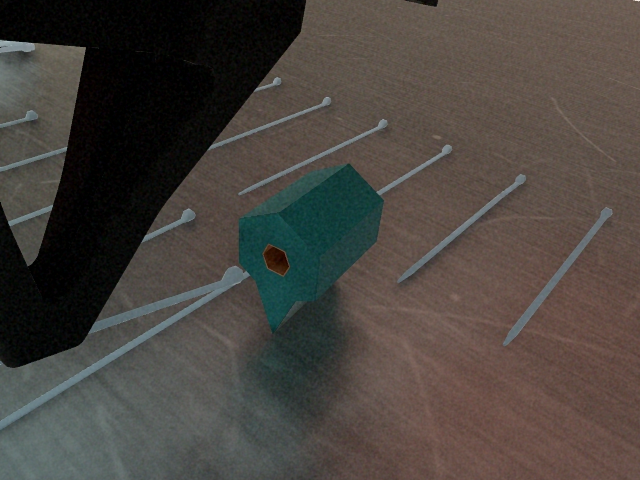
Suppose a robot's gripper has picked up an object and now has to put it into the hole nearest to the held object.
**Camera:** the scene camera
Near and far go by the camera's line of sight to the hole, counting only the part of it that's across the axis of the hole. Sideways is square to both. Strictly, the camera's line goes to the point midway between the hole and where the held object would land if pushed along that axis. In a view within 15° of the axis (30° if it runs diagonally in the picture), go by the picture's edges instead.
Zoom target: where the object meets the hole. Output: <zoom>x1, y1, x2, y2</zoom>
<zoom>110, 210, 300, 400</zoom>
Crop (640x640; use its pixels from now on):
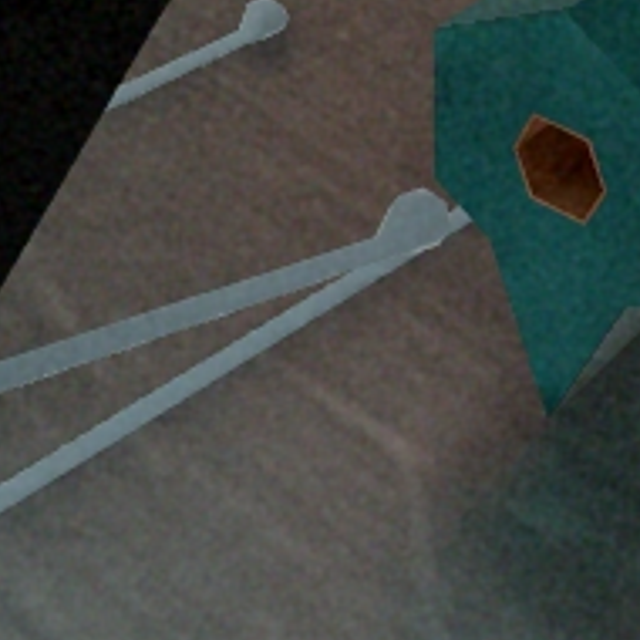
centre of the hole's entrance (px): (559,169)
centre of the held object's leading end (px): (442,212)
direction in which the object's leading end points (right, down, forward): [0.62, -0.20, 0.76]
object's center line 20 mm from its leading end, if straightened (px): (261,352)
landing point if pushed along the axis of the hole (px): (543,134)

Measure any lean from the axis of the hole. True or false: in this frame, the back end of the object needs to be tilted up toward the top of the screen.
False
